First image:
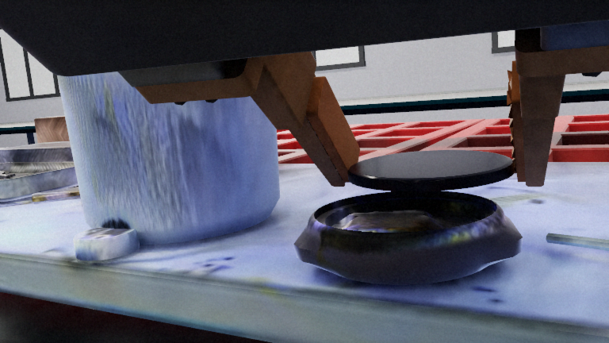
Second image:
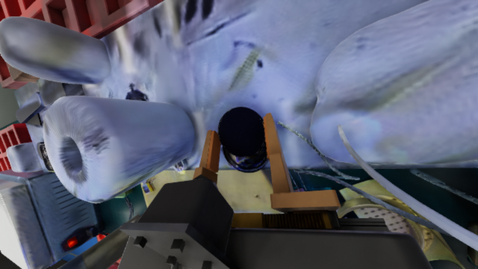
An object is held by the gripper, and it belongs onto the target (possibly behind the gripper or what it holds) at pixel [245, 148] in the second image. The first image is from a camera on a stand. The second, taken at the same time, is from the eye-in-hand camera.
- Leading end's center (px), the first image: (428, 173)
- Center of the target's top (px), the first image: (403, 215)
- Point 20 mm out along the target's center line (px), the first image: (398, 137)
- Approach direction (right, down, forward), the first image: [0.08, 0.99, 0.15]
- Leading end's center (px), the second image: (241, 132)
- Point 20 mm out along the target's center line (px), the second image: (238, 155)
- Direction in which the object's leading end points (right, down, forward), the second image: [0.33, -0.20, 0.92]
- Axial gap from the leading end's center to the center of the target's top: 8 mm
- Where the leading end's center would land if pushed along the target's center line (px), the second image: (244, 131)
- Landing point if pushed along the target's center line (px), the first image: (430, 201)

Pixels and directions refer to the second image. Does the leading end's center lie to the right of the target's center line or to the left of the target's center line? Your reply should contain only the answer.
Left

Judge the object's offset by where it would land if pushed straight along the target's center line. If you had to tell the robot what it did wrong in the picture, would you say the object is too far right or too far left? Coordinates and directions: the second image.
I'd say it's too far left.

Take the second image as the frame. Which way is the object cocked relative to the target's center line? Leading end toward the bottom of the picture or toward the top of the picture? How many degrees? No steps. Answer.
Up, 1°

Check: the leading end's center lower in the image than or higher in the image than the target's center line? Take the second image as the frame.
Higher

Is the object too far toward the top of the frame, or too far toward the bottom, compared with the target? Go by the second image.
Too far toward the top
